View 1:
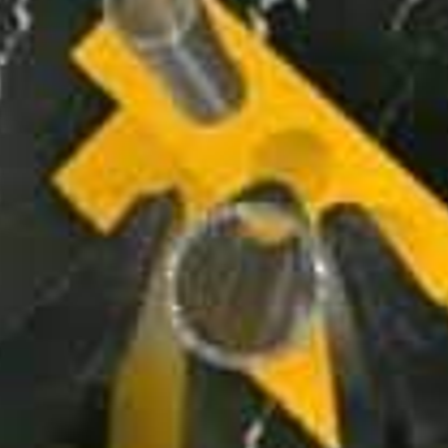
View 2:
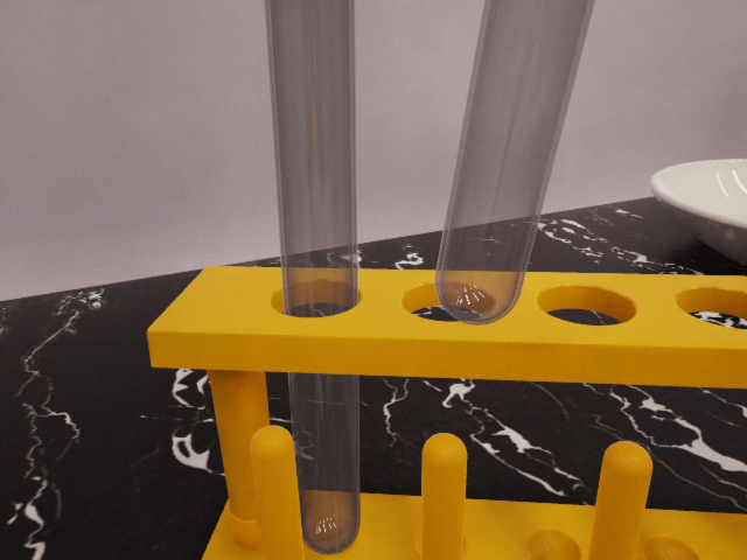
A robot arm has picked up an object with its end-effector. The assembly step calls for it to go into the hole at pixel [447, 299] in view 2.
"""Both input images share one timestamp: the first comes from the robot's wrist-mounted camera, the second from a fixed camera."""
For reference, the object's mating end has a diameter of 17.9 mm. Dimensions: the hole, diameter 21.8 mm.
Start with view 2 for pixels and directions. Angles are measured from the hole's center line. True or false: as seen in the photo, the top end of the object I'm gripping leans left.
False
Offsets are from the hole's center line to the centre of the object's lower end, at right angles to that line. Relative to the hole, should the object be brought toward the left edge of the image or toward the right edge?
It should be brought toward the left edge.
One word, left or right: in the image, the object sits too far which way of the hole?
right
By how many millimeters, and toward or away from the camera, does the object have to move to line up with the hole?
13.4 mm away from the camera.
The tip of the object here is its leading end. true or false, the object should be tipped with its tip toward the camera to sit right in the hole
true
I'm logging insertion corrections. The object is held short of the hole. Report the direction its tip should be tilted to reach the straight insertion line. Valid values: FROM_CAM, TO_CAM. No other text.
TO_CAM
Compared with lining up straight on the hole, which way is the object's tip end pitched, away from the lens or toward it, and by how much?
Away from the lens, 3°
